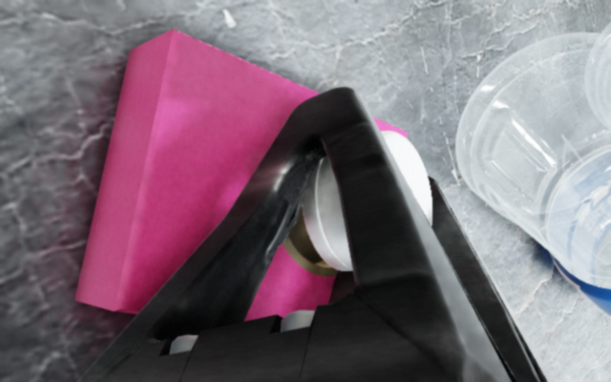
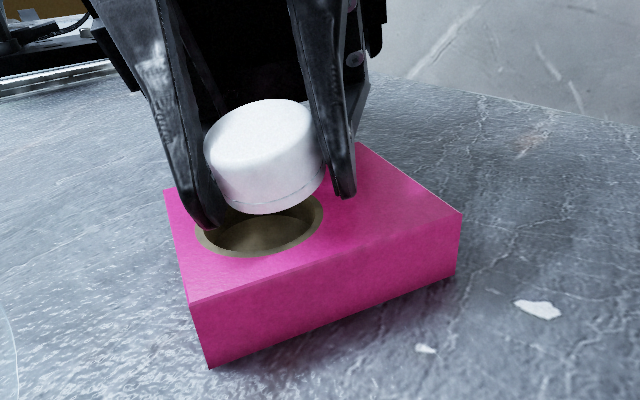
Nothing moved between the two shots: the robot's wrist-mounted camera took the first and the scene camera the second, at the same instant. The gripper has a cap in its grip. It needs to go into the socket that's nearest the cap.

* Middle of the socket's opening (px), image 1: [332, 203]
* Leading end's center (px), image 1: [340, 205]
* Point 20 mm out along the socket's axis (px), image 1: [391, 201]
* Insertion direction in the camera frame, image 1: [-0.63, 0.04, 0.77]
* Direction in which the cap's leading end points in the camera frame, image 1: [-0.79, 0.13, 0.59]
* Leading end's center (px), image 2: [273, 175]
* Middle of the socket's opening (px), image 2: [259, 216]
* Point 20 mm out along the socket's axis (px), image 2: [248, 152]
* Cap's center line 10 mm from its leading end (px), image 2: [263, 147]
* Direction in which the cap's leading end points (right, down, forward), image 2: [0.20, 0.70, 0.68]
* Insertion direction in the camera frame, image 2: [0.07, 0.85, 0.52]
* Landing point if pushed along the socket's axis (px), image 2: [278, 207]
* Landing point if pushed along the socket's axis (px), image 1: [311, 206]
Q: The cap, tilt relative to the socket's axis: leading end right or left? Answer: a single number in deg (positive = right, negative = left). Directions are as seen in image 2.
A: 9.8
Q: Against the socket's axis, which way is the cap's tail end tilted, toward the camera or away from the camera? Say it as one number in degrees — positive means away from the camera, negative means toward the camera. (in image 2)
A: -11.1
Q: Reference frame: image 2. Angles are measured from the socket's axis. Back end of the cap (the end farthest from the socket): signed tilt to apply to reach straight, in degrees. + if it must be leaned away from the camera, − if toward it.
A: 11.1°
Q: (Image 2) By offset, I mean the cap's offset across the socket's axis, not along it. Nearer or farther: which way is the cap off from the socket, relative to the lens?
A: Farther
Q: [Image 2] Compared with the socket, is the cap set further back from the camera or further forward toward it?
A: Further back
